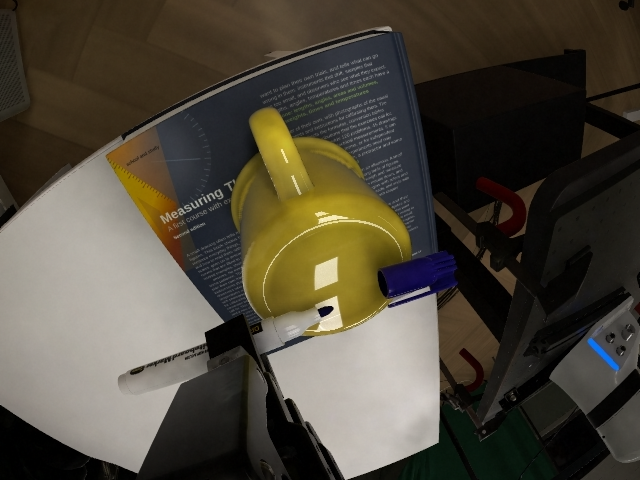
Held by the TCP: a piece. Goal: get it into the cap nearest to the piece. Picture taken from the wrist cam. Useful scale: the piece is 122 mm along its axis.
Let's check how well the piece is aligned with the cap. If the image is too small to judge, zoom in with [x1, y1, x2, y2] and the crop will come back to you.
[270, 220, 430, 380]
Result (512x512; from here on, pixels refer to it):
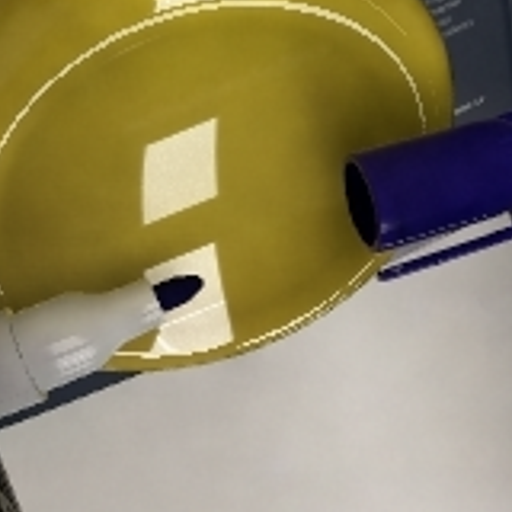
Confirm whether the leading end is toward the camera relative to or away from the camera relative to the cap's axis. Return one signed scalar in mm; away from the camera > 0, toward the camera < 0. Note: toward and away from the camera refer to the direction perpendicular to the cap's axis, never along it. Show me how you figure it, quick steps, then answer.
Leading end at (203, 279), cap at (360, 204)
Gap along the axis ≈ 25.3 mm
Pushed straight in, it lands at (363, 236)
Its miss has a component of 5.7 px away from the camera
Scale that way ≈ 1.76 px/mm
Offset = 5.7 / 1.76 = 3.2 mm
Answer: 3.2
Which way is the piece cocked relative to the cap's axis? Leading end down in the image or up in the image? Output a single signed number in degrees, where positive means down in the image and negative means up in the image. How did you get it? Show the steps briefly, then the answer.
Leading end at (203, 279)
30 mm back along its center line: (17, 357)
If it were straight, that would be at (6, 327)
The difference has a component of 31.8 px down in the image
At about 6.71 px/mm, that's 31.8 / 6.71 = 4.7 mm
Its rear end leans asin(4.7 / 30) = 9° that way, so its leading end points up in the image
Answer: -9
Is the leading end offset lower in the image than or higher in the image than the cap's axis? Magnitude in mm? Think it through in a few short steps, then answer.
Leading end at (203, 279), cap at (360, 204)
Gap along the axis ≈ 25.3 mm
Pushed straight in, it lands at (363, 236)
Its miss has a component of 32.3 px down in the image
Scale that way ≈ 6.58 px/mm
Offset = 32.3 / 6.58 = 4.9 mm
Answer: 4.9 mm lower
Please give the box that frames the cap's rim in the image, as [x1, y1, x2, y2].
[345, 162, 376, 246]
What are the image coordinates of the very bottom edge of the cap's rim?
(371, 246)
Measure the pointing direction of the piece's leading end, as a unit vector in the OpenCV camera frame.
[0.92, -0.38, 0.10]
